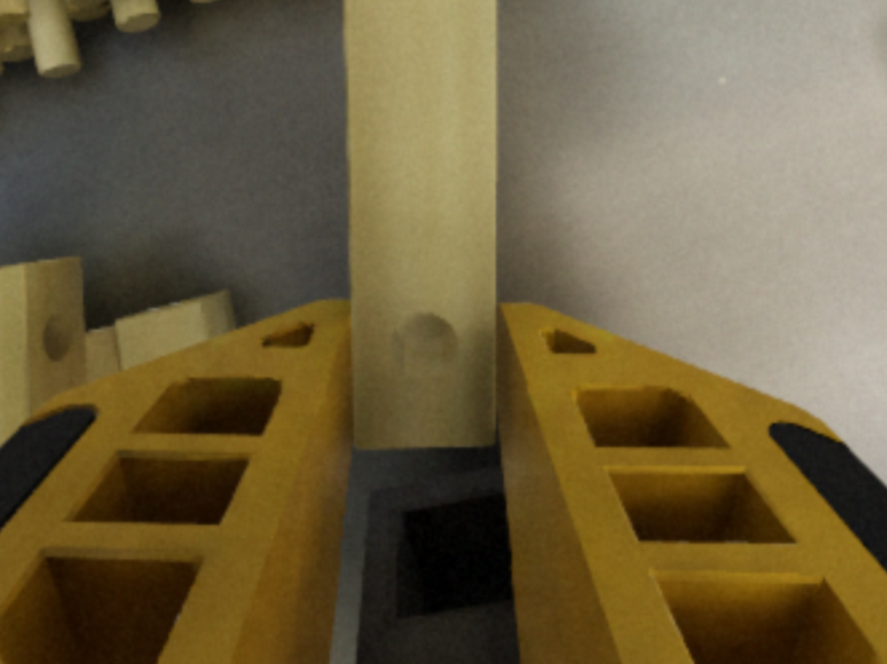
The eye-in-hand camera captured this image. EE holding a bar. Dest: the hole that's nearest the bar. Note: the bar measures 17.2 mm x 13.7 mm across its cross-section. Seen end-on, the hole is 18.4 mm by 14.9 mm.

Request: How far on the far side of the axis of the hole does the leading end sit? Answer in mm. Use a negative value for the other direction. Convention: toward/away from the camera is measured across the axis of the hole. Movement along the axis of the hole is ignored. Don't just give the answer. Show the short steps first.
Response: Leading end at (423, 414), hole at (461, 550)
Gap along the axis ≈ 21.7 mm
Pushed straight in, it lands at (464, 531)
Its miss has a component of 16.0 px away from the camera
Scale that way ≈ 6.68 px/mm
Offset = 16.0 / 6.68 = 2.4 mm
Final answer: 2.4

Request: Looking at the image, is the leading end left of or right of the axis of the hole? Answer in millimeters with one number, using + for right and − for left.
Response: 1.2

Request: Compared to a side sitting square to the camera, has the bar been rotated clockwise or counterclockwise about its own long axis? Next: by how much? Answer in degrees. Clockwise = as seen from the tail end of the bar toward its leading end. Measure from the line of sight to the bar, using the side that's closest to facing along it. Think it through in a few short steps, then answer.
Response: Across its leading end, its midline runs from (357, 416) to (488, 412)
Square to the camera, that would run from (357, 415) to (489, 414)
So it's rolled about 2° counterclockwise
Final answer: Counterclockwise, 2°

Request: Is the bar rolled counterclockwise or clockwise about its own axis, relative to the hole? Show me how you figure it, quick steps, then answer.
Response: Across its leading end, its midline runs from (357, 416) to (488, 412)
Matched to the hole, that would run from (357, 413) to (489, 415)
So it's rolled about 4° counterclockwise
Final answer: Counterclockwise

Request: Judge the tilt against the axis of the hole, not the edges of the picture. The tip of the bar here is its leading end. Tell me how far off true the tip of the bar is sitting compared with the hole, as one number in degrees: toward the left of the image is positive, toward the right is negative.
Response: 17°

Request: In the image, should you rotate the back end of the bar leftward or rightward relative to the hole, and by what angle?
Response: Leftward, 17°

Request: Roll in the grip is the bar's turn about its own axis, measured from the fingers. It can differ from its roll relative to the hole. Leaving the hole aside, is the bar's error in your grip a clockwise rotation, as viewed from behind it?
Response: No

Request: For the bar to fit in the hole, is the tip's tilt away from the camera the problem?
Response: No

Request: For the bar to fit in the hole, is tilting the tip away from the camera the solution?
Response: Yes
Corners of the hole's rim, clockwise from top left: (399, 512), (521, 489), (535, 594), (394, 619)
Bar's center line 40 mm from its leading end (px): (419, 114)
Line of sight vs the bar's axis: 56°
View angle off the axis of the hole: 39°
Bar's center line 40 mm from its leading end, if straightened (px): (328, 148)
